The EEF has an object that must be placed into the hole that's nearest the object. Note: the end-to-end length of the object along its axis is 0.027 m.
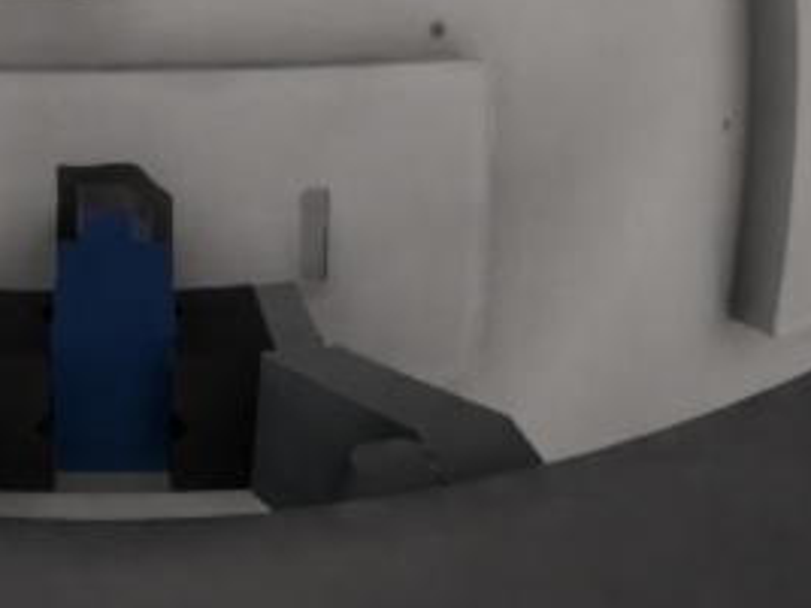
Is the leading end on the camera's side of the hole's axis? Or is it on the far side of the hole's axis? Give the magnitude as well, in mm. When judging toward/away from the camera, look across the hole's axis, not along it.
0 mm
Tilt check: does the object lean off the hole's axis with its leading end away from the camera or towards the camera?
towards
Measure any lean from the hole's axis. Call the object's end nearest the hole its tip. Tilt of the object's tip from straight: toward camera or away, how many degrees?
Toward, 19°
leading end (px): (113, 262)
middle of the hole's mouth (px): (114, 249)
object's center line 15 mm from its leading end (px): (113, 337)
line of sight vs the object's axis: 36°
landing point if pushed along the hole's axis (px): (113, 250)
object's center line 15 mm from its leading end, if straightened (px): (114, 301)
